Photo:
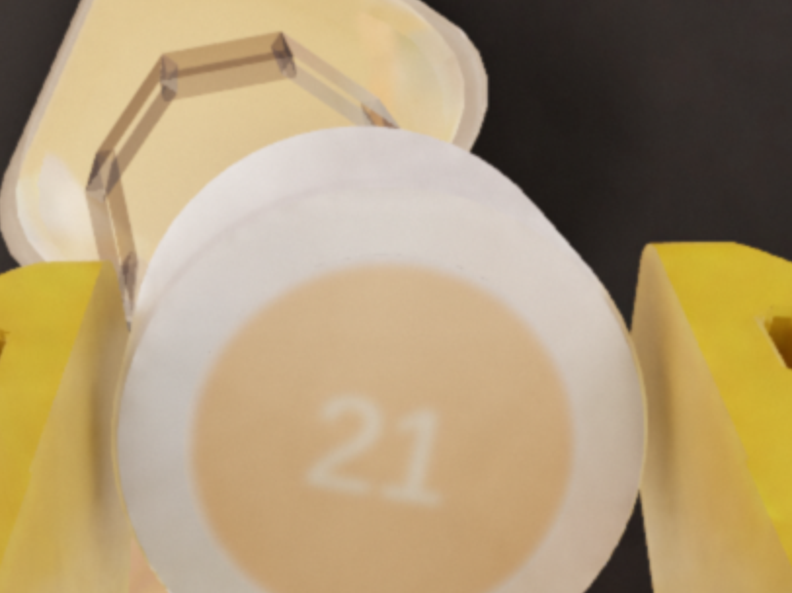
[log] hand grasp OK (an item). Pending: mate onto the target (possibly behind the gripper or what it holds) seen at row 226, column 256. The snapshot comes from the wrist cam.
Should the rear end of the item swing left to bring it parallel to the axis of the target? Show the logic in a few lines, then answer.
Leading end at (358, 349)
10 mm back along its center line: (370, 397)
If it were straight, that would be at (375, 400)
The difference has a component of 5.6 px left
At about 17.43 px/mm, that's 5.6 / 17.43 = 0.3 mm
Its rear end leans asin(0.3 / 10) = 2° that way, so its leading end points right
Final answer: no
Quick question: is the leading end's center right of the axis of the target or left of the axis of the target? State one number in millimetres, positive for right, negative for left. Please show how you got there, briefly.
Leading end at (358, 349), target at (256, 226)
Gap along the axis ≈ 9.1 mm
Pushed straight on, it lands at (345, 309)
Its miss has a component of 89.1 px right
Scale that way ≈ 14.79 px/mm
Offset = 89.1 / 14.79 = 6.0 mm
Final answer: +6.0
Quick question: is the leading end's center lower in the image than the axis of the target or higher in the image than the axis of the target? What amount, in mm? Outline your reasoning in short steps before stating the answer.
Leading end at (358, 349), target at (256, 226)
Gap along the axis ≈ 9.1 mm
Pushed straight on, it lands at (345, 309)
Its miss has a component of 85.1 px down in the image
Scale that way ≈ 14.36 px/mm
Offset = 85.1 / 14.36 = 5.9 mm
Final answer: lower, 5.9 mm
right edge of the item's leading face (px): (583, 347)
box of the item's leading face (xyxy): [133, 126, 581, 558]
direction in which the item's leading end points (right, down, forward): [-0.03, -0.23, 0.97]
